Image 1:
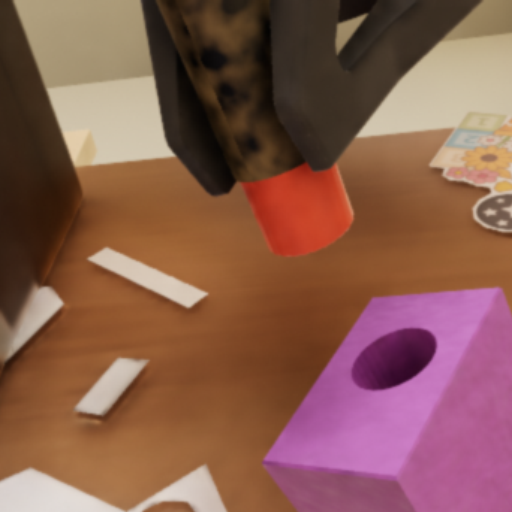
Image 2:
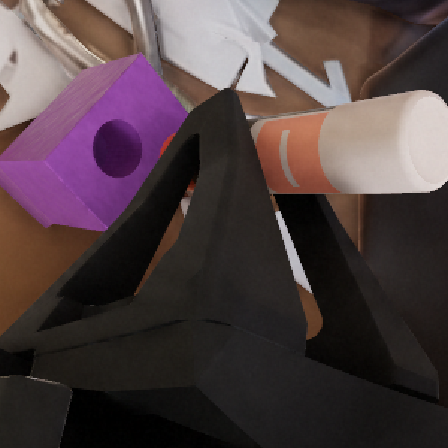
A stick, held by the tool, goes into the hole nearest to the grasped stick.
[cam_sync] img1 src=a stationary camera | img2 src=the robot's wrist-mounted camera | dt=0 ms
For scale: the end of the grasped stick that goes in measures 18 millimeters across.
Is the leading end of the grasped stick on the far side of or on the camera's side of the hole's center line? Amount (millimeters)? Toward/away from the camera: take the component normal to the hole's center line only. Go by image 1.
Far side, 4.4 mm

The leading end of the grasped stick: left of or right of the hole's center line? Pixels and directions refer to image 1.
Left

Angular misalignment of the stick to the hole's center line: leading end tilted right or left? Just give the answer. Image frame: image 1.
Left
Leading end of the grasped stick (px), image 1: x=312, y=234
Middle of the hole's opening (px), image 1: x=393, y=358
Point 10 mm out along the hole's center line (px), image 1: x=373, y=320
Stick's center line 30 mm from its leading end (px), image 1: x=247, y=68
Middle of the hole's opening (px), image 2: x=118, y=148
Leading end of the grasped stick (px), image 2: x=183, y=160
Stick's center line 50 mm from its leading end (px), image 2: x=308, y=151
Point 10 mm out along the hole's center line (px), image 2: x=135, y=147
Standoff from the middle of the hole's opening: 30.1 mm
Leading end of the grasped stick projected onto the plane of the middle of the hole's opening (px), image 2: x=124, y=162
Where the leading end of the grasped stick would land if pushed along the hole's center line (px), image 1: x=376, y=353
